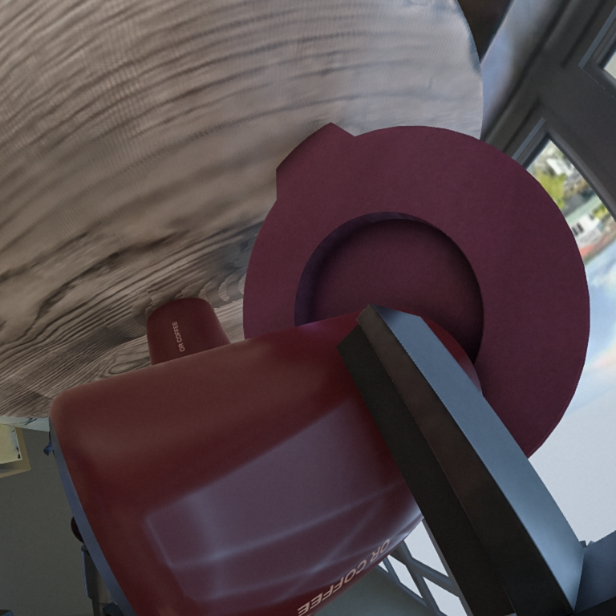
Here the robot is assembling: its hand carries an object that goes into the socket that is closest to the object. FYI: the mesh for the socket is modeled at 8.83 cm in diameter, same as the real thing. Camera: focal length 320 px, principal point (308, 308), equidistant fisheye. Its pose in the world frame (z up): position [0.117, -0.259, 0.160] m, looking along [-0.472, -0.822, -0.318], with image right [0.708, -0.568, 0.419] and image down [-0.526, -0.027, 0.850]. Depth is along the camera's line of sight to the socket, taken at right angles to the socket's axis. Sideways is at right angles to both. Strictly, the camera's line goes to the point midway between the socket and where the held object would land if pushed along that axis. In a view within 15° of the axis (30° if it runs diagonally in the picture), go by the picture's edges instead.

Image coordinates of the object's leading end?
(383, 408)

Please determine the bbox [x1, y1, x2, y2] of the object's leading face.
[304, 307, 483, 494]

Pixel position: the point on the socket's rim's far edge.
(300, 352)

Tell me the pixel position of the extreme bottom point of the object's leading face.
(412, 494)

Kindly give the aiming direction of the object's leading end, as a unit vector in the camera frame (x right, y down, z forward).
[0.62, -0.03, 0.78]

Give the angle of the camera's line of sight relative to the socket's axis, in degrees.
26°

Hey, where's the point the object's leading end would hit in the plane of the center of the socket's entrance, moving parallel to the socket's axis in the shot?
(384, 407)

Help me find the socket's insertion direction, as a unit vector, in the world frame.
[0.08, -1.00, 0.00]

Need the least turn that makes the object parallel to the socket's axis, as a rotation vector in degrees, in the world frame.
[-1, 0, -1]

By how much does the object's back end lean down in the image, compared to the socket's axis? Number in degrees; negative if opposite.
+1

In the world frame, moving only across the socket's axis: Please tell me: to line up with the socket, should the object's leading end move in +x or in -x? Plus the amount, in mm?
+x, 15.4 mm

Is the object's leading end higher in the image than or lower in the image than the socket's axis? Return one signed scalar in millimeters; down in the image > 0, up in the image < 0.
+36.3

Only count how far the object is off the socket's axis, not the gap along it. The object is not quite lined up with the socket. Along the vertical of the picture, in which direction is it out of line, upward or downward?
Downward
